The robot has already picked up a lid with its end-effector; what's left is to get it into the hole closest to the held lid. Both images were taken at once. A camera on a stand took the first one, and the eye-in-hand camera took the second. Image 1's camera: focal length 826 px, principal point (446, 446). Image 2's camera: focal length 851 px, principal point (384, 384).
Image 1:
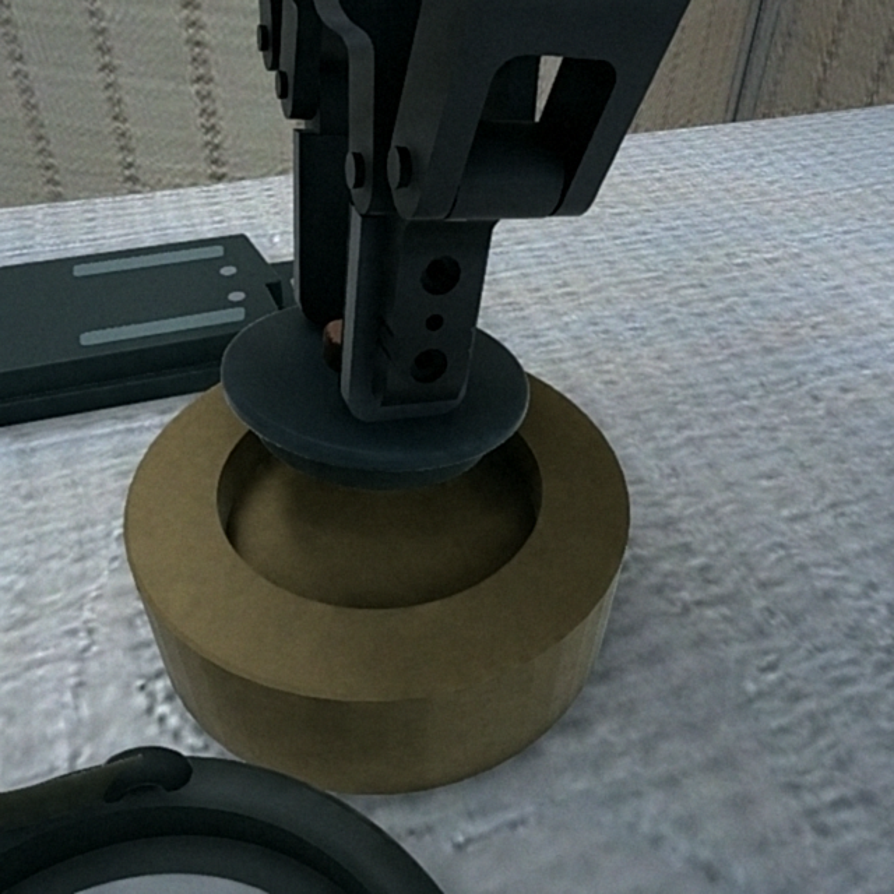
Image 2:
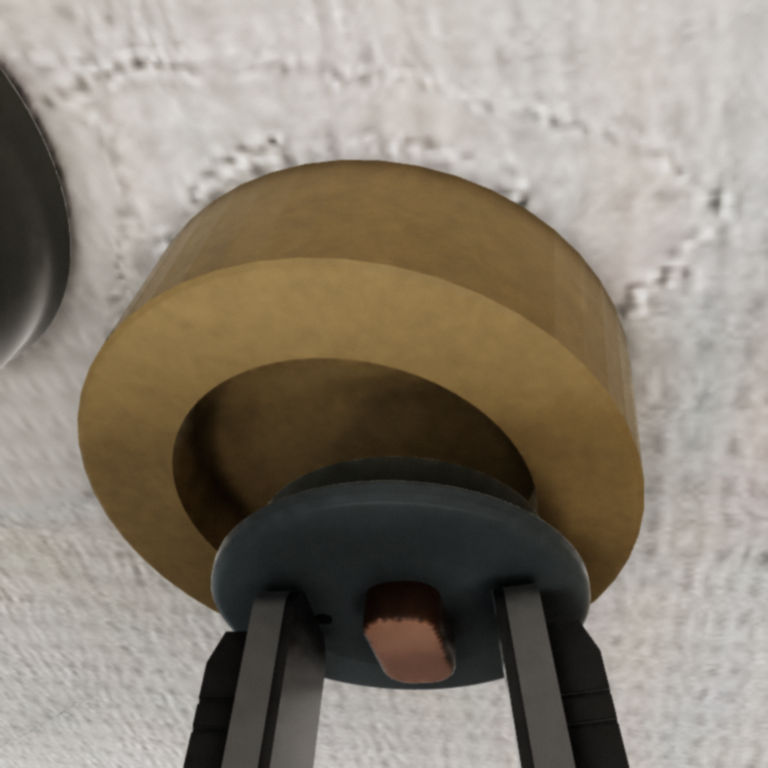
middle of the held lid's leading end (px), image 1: (374, 418)
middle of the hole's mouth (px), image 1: (381, 478)
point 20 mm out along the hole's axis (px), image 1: (378, 402)
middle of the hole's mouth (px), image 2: (351, 503)
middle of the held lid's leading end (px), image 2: (401, 544)
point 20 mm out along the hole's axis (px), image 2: (329, 594)
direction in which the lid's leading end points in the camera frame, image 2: [0.05, -0.73, 0.68]
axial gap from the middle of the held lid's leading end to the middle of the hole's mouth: 0.8 cm
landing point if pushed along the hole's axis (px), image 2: (407, 510)
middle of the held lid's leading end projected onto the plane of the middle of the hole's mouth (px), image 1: (375, 445)
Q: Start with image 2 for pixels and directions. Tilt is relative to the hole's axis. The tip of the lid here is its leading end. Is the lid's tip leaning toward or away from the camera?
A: It's leaning toward the camera.
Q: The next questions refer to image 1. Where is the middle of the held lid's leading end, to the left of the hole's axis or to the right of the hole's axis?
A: left
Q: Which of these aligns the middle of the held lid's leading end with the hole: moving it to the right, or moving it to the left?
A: right
